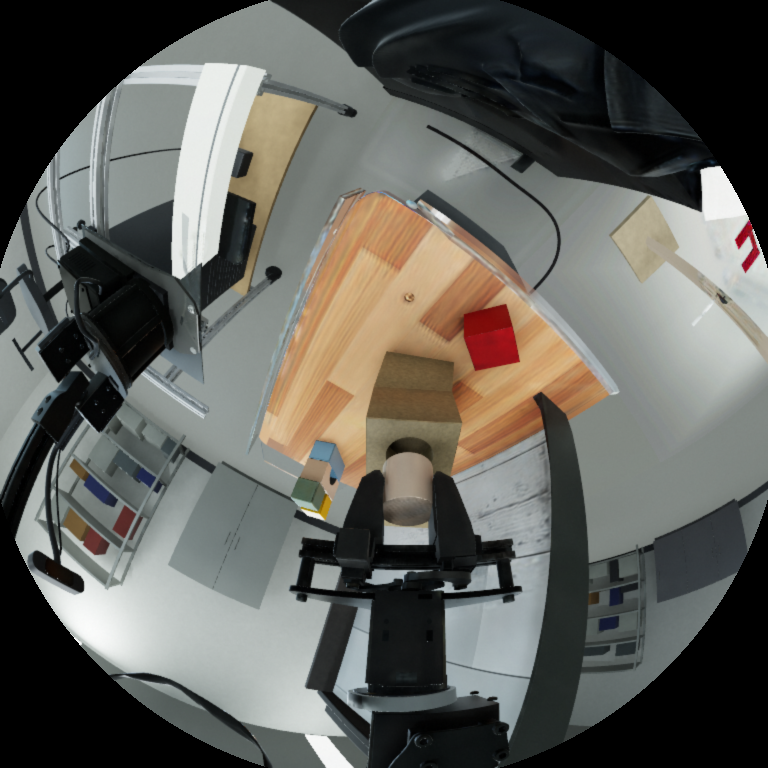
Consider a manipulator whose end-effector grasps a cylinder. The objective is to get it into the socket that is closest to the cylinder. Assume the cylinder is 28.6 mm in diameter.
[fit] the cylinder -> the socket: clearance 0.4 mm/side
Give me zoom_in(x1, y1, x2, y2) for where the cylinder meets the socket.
zoom_in(340, 430, 460, 550)
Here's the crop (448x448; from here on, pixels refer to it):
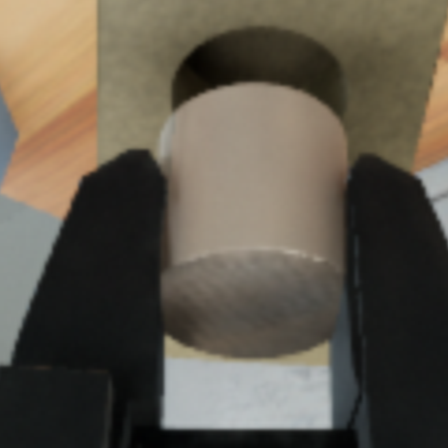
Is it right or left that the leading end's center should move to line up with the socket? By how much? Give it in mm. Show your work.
Leading end at (252, 146), socket at (259, 98)
Gap along the axis ≈ 13.5 mm
Pushed straight in, it lands at (252, 91)
Its miss has a component of 6.9 px left
Scale that way ≈ 6.07 px/mm
Offset = 6.9 / 6.07 = 1.1 mm
=> Right, 1.1 mm
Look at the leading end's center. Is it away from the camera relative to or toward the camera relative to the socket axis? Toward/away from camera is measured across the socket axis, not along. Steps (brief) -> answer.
Leading end at (252, 146), socket at (259, 98)
Gap along the axis ≈ 13.5 mm
Pushed straight in, it lands at (252, 91)
Its miss has a component of 6.7 px toward the camera
Scale that way ≈ 4.65 px/mm
Offset = 6.7 / 4.65 = 1.4 mm
=> Toward
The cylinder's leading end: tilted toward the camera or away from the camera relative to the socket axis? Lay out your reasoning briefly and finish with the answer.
Leading end at (252, 146)
30 mm back along its center line: (253, 309)
If it were straight, that would be at (250, 295)
The difference has a component of 14.9 px away from the camera
At about 4.61 px/mm, that's 14.9 / 4.61 = 3.2 mm
Its tail end leans asin(3.2 / 30) = 6° that way, so its leading end points toward the camera
=> Toward
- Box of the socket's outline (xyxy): [170, 26, 348, 162]
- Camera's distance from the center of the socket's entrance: 17.2 cm
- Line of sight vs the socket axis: 39 degrees
